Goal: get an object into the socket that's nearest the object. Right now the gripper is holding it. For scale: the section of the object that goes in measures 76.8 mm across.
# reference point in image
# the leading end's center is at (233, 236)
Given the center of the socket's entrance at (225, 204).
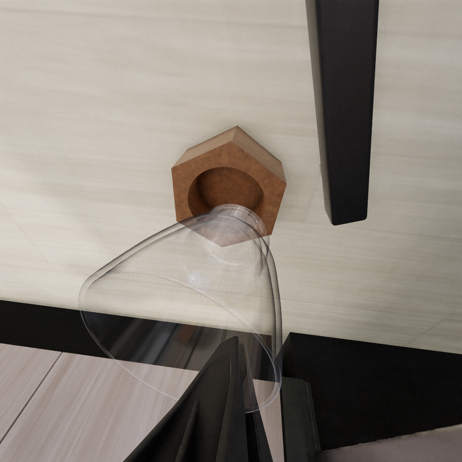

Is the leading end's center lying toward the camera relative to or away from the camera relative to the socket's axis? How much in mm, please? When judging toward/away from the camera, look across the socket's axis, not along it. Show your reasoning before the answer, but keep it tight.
Leading end at (233, 236), socket at (225, 204)
Gap along the axis ≈ 41.4 mm
Pushed straight in, it lands at (237, 210)
Its miss has a component of 3.2 px away from the camera
Scale that way ≈ 0.83 px/mm
Offset = 3.2 / 0.83 = 3.9 mm
Final answer: away, 3.9 mm

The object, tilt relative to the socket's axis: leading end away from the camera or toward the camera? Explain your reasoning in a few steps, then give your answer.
Leading end at (233, 236)
50 mm back along its center line: (213, 274)
If it were straight, that would be at (226, 285)
The difference has a component of 6.7 px toward the camera
At about 0.91 px/mm, that's 6.7 / 0.91 = 7.4 mm
Its rear end leans asin(7.4 / 50) = 9° that way, so its leading end points away from the camera
Final answer: away

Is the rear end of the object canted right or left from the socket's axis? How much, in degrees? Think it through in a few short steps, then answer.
Leading end at (233, 236)
50 mm back along its center line: (213, 274)
If it were straight, that would be at (226, 285)
The difference has a component of 14.7 px left
At about 1.5 px/mm, that's 14.7 / 1.5 = 9.8 mm
Its rear end leans asin(9.8 / 50) = 11° that way, so its leading end points right
Final answer: left, 11°
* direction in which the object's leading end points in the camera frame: [0.27, -0.47, 0.84]
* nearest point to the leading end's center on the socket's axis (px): (219, 230)
